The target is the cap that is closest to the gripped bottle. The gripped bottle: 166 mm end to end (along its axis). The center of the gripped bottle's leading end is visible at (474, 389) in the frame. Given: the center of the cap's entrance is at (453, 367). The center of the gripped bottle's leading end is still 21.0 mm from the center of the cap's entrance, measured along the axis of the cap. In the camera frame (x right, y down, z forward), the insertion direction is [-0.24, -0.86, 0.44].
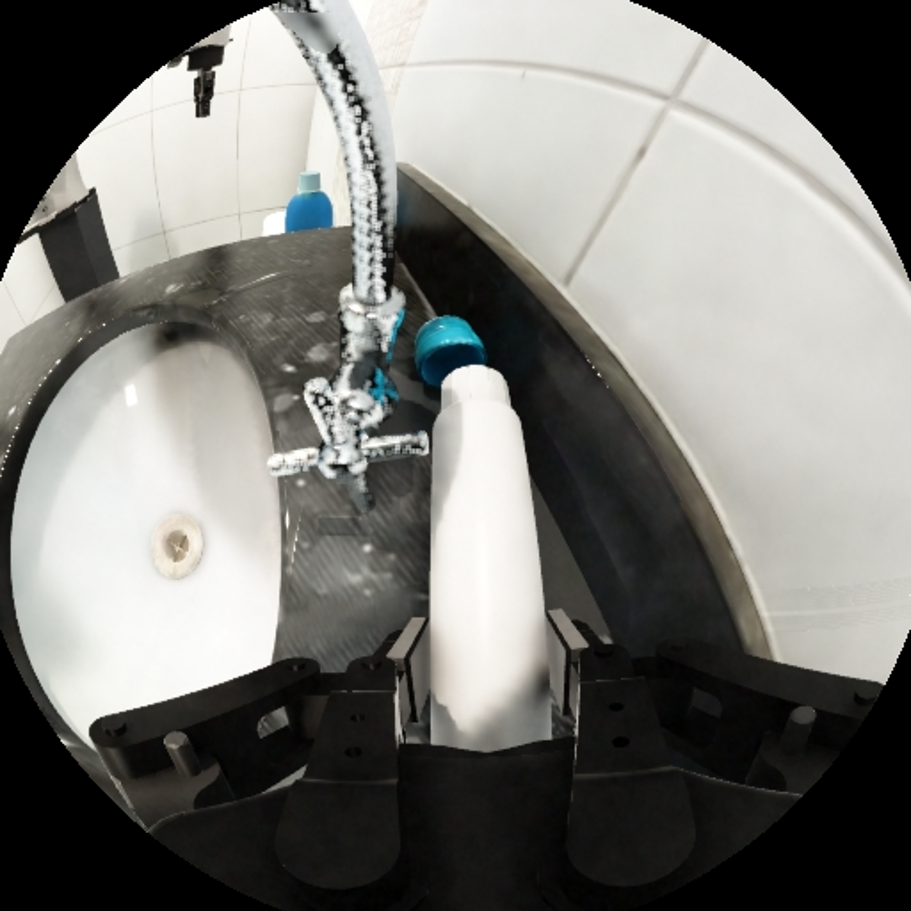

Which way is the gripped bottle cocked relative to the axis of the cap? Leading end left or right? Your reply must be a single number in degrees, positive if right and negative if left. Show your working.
Leading end at (474, 389)
50 mm back along its center line: (480, 476)
If it were straight, that would be at (504, 478)
The difference has a component of 22.6 px left
At about 2.35 px/mm, that's 22.6 / 2.35 = 9.6 mm
Its rear end leans asin(9.6 / 50) = 11° that way, so its leading end points right
Answer: 11
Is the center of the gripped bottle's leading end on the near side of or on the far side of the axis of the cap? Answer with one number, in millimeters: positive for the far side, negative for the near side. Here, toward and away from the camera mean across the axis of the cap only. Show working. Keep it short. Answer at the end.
Leading end at (474, 389), cap at (453, 367)
Gap along the axis ≈ 21.0 mm
Pushed straight in, it lands at (463, 360)
Its miss has a component of 3.4 px to the near side
Scale that way ≈ 1.2 px/mm
Offset = 3.4 / 1.2 = 2.8 mm
Answer: -2.8
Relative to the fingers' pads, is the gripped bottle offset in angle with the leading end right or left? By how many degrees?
0°
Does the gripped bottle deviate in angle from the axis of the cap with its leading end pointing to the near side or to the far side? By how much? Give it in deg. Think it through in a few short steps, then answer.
If it were straight, the gripped bottle would be seen about 54° from end-on
It's seen about 46° from end-on
Its rear end leans 54 - 46 = 8° to the near side, so its leading end points to the far side
Answer: 8° to the far side
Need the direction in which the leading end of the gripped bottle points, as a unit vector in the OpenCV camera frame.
[-0.02, -0.84, 0.55]
